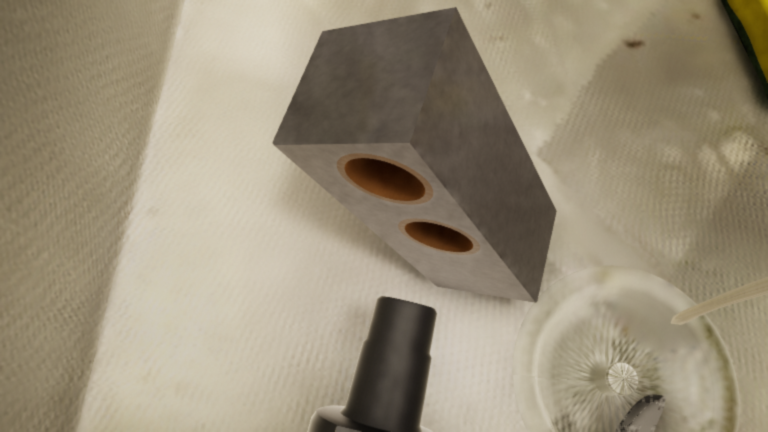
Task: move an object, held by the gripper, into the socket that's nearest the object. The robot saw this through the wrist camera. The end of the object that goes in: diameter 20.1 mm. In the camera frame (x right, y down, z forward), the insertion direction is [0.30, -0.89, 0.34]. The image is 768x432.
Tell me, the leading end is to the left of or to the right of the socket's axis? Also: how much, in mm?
Left, 3 mm
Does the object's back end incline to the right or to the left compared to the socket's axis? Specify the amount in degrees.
Right, 4°
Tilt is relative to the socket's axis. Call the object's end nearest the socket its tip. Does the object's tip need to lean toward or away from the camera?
It needs to lean away from the camera.
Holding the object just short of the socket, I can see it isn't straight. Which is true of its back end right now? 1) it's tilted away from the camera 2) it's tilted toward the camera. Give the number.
1
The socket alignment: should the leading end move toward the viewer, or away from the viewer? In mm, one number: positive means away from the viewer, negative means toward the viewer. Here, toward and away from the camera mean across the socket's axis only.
8
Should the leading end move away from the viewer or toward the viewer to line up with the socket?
Away
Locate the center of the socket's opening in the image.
(438, 237)
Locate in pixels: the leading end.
(407, 302)
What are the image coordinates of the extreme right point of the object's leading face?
(437, 309)
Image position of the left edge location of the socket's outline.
(404, 227)
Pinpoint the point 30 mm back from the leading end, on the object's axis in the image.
(383, 412)
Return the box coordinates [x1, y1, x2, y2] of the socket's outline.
[404, 221, 473, 252]
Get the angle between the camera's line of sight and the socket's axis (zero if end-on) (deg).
71°
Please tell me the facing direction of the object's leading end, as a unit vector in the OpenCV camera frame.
[0.23, -0.95, 0.21]
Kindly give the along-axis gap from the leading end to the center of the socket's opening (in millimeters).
24 mm
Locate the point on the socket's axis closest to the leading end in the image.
(416, 311)
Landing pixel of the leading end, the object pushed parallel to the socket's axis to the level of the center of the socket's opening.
(430, 226)
